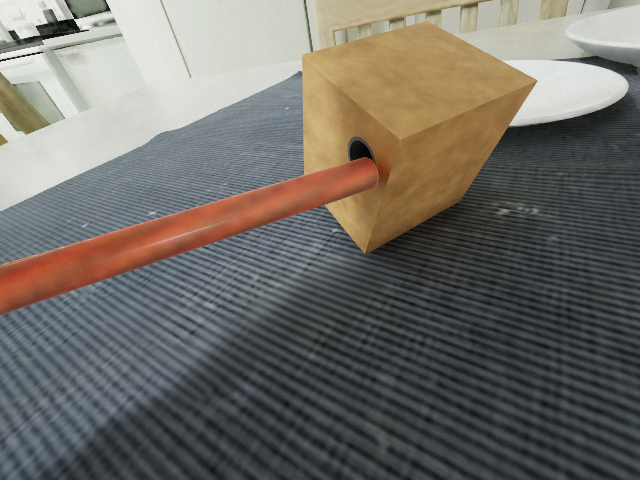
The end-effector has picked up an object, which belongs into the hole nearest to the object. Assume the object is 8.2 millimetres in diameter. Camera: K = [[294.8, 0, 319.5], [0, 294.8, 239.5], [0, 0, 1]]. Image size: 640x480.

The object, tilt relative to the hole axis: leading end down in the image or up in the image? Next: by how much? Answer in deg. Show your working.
Leading end at (369, 172)
50 mm back along its center line: (165, 237)
If it were straight, that would be at (176, 261)
The difference has a component of 25.9 px up in the image
At about 4.98 px/mm, that's 25.9 / 4.98 = 5.2 mm
Its rear end leans asin(5.2 / 50) = 6° that way, so its leading end points down in the image
Answer: Down, 6°

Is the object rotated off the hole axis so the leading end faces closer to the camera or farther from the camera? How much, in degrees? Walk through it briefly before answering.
If it were straight, the object would be seen about 57° from end-on
It's seen about 58° from end-on
Its rear end leans 58 - 57 = 1° farther from the camera, so its leading end points closer to the camera
Answer: Closer, 1°

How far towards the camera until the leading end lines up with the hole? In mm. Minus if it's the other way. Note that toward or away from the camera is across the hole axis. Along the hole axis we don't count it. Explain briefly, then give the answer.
Leading end at (369, 172), hole at (361, 159)
Gap along the axis ≈ 2.7 mm
Pushed straight in, it lands at (377, 169)
Its miss has a component of 11.8 px closer to the camera
Scale that way ≈ 2.09 px/mm
Offset = 11.8 / 2.09 = 5.6 mm
Answer: -5.6
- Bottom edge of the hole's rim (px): (368, 177)
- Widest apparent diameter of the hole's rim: 39 px
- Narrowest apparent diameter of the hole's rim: 21 px
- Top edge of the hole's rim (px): (353, 141)
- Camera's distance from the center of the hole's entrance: 8.5 cm
